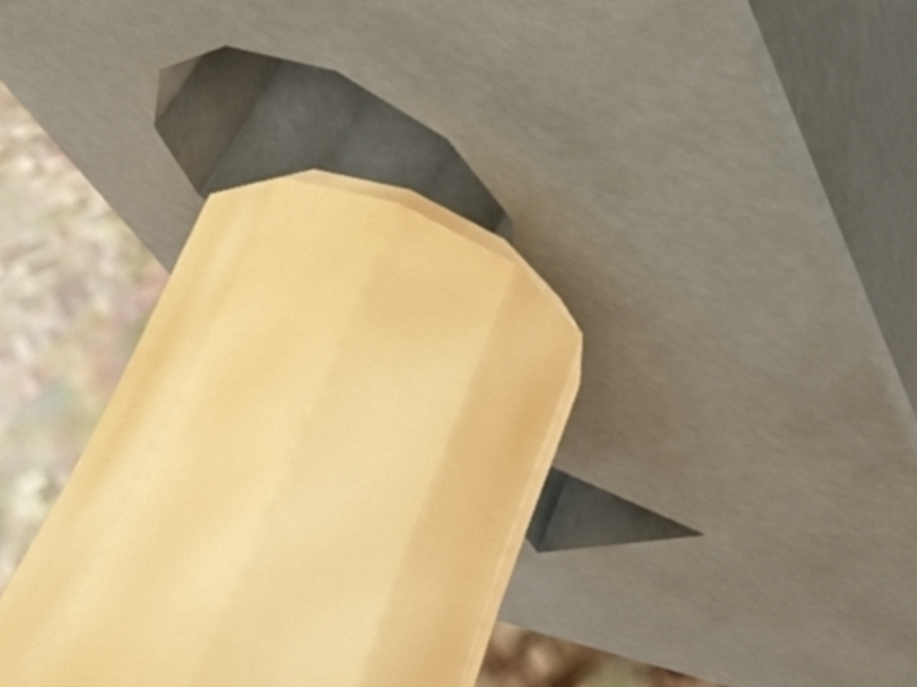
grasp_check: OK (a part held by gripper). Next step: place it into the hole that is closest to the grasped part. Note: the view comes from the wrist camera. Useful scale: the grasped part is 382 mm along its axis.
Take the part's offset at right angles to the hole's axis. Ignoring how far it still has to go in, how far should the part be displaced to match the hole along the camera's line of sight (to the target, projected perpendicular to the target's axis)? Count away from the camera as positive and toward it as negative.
+5.0 mm
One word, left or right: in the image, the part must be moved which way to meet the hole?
left
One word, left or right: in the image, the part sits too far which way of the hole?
right
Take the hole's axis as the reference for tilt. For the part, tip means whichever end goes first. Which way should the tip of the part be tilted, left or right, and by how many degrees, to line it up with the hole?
Right, 4 degrees
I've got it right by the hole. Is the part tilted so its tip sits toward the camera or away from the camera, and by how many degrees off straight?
Tip toward the camera, 2°
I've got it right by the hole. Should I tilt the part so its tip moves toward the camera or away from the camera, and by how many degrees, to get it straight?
Tip away from the camera, 2°
